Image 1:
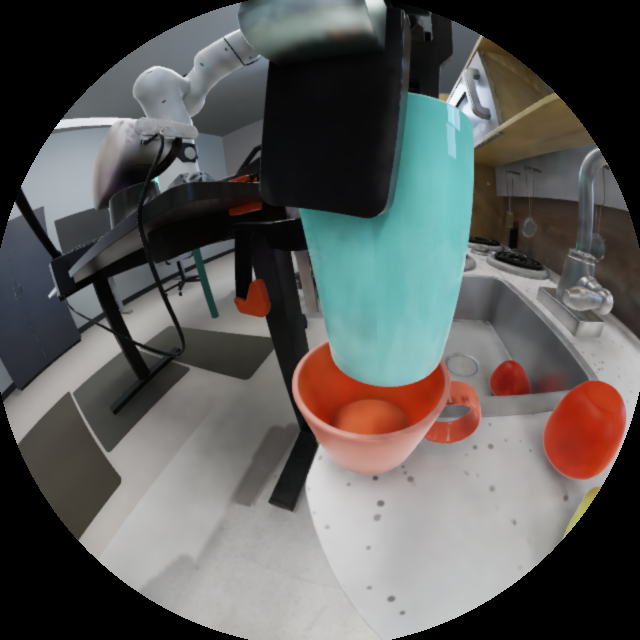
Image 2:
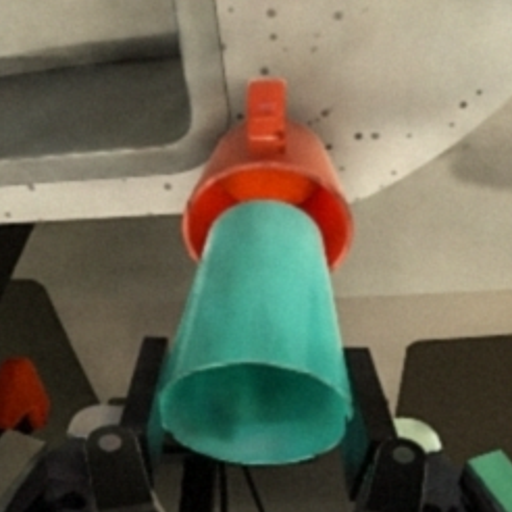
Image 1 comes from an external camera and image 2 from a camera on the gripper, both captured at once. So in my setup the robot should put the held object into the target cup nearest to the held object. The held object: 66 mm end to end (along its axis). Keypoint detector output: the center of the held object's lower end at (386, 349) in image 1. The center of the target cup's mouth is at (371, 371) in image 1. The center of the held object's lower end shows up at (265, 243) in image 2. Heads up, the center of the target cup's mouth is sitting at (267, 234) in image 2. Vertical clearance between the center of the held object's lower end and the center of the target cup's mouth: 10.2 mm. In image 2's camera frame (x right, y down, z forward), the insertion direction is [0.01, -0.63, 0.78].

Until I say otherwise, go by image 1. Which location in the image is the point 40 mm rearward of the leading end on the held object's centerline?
(386, 223)

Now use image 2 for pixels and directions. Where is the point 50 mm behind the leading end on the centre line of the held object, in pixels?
(257, 370)

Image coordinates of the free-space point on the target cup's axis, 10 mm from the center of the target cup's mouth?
(266, 254)

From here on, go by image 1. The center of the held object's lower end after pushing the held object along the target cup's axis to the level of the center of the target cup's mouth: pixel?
(385, 372)

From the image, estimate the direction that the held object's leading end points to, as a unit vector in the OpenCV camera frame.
[0.12, 0.88, 0.46]

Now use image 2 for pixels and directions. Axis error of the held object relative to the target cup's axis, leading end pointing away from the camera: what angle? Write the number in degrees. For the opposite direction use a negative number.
0.1

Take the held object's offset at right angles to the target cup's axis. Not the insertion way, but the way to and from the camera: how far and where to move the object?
5 mm farther from the camera

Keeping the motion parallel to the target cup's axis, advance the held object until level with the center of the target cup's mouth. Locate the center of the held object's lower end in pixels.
(266, 223)

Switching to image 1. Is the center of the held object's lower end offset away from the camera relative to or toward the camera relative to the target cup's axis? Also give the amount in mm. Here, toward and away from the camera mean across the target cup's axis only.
0 mm

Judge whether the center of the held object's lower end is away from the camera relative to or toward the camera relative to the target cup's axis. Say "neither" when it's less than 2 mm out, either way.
neither
